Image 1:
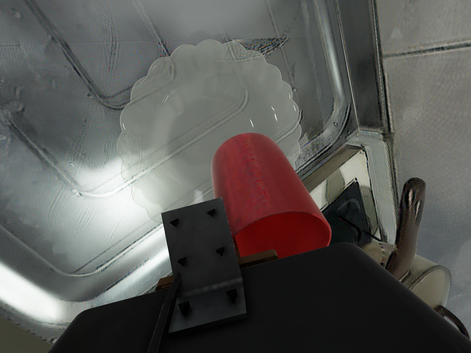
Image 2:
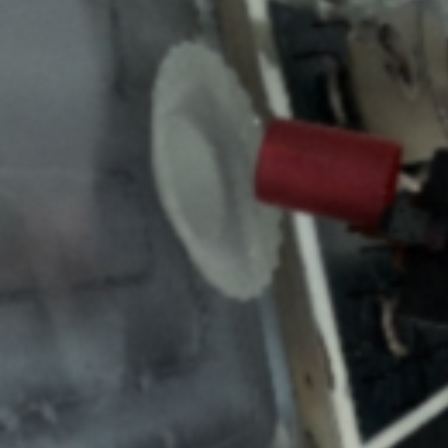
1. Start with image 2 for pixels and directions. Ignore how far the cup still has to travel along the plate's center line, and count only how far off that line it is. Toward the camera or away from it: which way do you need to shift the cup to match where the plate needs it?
Toward

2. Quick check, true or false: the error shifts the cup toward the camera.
False

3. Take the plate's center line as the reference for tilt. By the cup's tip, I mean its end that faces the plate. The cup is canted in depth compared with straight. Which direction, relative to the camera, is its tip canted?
Toward the camera

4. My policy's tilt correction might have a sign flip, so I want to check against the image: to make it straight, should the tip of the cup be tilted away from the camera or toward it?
The tip should be tilted away from the camera.

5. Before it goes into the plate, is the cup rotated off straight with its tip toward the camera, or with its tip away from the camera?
It's rotated with its tip toward the camera.

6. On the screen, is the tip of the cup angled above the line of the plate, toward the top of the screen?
Yes

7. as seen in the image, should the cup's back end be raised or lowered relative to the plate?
it should be raised.
